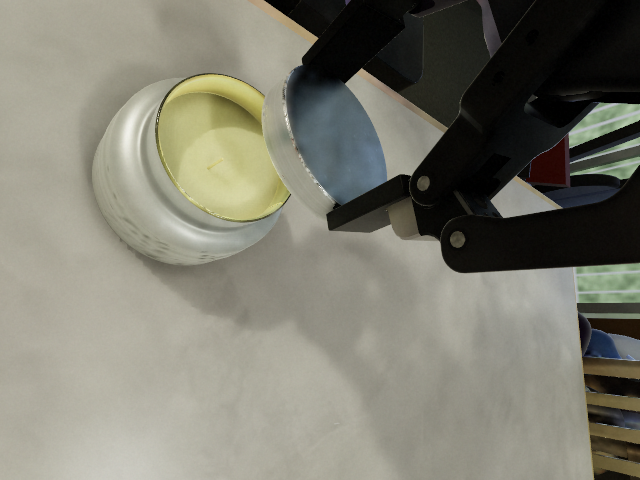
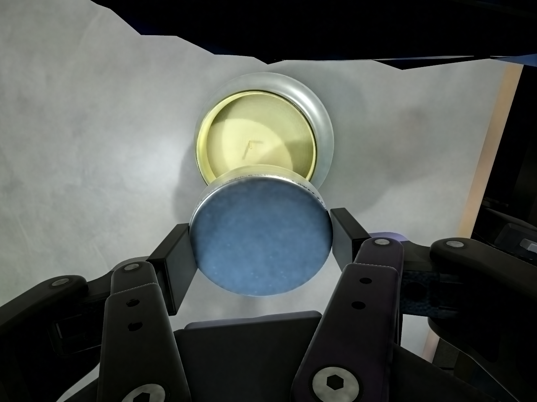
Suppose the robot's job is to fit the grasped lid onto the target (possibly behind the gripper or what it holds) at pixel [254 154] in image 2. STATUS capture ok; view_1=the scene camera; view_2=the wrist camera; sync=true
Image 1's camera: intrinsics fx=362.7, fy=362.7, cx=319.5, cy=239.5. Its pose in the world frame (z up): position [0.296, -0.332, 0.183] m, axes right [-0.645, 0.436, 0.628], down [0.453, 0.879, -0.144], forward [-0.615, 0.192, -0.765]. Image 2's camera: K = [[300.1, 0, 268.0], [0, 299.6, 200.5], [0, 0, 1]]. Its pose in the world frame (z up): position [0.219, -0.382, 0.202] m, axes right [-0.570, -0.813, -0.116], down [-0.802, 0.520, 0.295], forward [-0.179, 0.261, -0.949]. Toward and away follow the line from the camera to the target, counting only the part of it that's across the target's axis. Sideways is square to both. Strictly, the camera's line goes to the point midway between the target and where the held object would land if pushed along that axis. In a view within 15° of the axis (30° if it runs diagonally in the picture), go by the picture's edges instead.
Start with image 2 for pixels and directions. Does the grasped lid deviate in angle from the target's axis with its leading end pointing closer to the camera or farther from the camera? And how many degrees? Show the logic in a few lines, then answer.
Leading end at x=260, y=227
10 mm back along its center line: x=260, y=239
If it were straight, that would be at x=257, y=236
The difference has a component of 1.3 px farther from the camera
At about 2.06 px/mm, that's 1.3 / 2.06 = 0.6 mm
Its tail end leans asin(0.6 / 10) = 3° that way, so its leading end points closer to the camera
So: 3° closer
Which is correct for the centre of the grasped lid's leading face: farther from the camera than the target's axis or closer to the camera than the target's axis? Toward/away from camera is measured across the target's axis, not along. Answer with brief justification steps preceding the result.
Image 2: leading end at x=260, y=227, target at x=254, y=154
Image 1: leading end at x=320, y=152, target at x=236, y=147
Let g be the gap along the axis, d the offset away from image 2's camera, and s the offset to the right in image 2
s ≈ 19.5 mm
In image 2 it looks 21.4 mm out along the axis: 0.22 g + 0.93 d - 0.3 s = 21.4
In image 1 it looks 26.9 mm out along the axis: 0.57 g + 0.19 d + 0.8 s = 26.9
Solving: g = 10.9 mm, d = 26.7 mm
So: Farther
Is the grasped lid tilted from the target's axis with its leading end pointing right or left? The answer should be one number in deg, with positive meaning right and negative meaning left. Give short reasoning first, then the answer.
Leading end at x=260, y=227
10 mm back along its center line: x=260, y=239
If it were straight, that would be at x=257, y=236
The difference has a component of 4.7 px right
At about 2.25 px/mm, that's 4.7 / 2.25 = 2.1 mm
Its tail end leans asin(2.1 / 10) = 12° that way, so its leading end points left
So: -12
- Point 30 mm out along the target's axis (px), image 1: x=278, y=115
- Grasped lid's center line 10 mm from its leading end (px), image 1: x=338, y=141
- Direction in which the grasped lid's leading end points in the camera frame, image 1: [-0.74, 0.27, 0.62]
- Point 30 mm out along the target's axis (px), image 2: x=242, y=166
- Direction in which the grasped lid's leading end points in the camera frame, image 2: [-0.04, -0.44, 0.90]
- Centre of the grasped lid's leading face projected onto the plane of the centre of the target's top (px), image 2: x=263, y=219
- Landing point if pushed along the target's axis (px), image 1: x=305, y=160
